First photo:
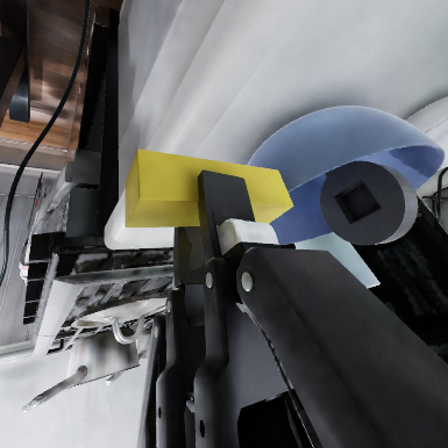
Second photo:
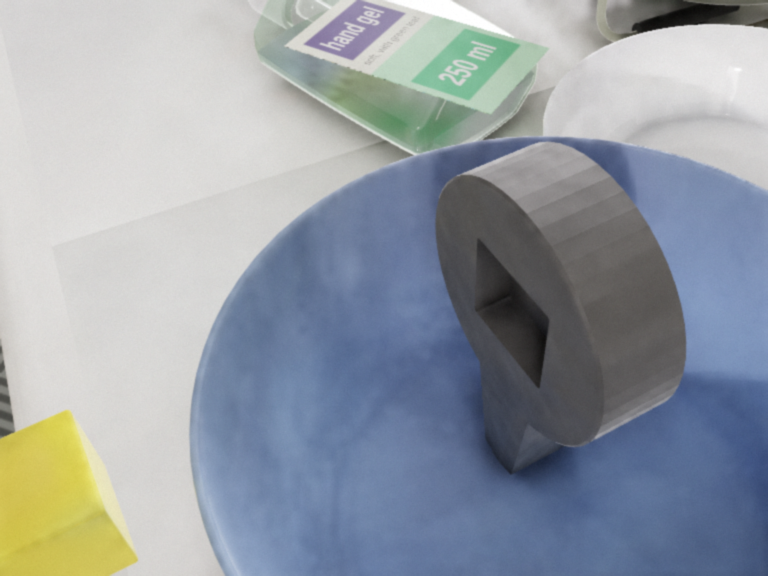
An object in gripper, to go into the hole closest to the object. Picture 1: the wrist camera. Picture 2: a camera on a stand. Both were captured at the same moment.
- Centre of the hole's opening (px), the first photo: x=355, y=201
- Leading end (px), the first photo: x=272, y=198
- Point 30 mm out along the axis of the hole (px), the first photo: x=333, y=200
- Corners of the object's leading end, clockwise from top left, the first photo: x=253, y=192, x=278, y=169, x=294, y=206, x=265, y=226
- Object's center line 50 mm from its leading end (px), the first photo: x=196, y=193
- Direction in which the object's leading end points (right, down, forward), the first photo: [0.85, 0.11, 0.52]
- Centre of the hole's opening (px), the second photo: x=508, y=313
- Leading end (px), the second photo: x=104, y=485
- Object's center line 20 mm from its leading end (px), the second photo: x=7, y=530
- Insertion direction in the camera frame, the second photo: [0.88, -0.39, 0.28]
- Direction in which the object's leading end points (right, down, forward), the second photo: [0.88, -0.39, 0.26]
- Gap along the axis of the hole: 96.2 mm
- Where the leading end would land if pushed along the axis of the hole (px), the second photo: x=501, y=299
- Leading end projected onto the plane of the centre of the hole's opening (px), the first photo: x=360, y=202
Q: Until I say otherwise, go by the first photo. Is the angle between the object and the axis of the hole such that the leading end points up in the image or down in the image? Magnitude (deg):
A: Down, 1°
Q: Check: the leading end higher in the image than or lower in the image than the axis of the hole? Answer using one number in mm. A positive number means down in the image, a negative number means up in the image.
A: 0.2
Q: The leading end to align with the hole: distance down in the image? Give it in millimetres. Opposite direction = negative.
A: -0.2
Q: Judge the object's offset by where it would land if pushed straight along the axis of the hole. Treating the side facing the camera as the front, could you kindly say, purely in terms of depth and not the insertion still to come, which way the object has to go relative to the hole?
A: Toward the back
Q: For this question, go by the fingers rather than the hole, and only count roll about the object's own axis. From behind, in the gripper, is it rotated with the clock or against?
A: with
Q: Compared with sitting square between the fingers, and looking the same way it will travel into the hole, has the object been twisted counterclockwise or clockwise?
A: clockwise
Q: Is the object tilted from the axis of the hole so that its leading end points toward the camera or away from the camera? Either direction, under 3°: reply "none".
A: none
